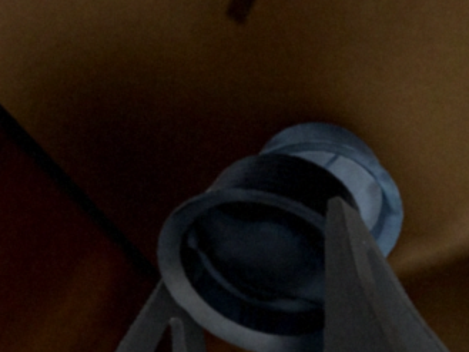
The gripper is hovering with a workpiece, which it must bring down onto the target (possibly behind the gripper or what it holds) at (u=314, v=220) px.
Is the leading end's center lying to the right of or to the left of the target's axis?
Left
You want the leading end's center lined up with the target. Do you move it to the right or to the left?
Right
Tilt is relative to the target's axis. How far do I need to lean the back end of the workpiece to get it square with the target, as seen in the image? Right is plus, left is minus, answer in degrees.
7°
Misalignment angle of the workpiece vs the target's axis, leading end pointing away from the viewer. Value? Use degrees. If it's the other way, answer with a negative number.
-4
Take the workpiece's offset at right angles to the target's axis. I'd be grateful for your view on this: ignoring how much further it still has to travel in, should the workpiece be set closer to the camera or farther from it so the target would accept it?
farther
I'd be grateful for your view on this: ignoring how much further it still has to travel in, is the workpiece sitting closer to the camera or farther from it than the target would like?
closer
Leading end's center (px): (284, 220)
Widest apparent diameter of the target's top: 174 px
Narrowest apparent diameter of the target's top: 144 px
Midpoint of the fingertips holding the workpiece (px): (250, 247)
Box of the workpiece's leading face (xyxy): [212, 152, 362, 277]
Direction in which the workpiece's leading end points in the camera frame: [0.22, -0.46, 0.86]
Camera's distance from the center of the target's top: 15.9 cm
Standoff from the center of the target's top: 5.2 mm
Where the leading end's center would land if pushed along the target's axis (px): (286, 214)
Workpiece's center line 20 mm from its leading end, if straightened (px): (278, 251)
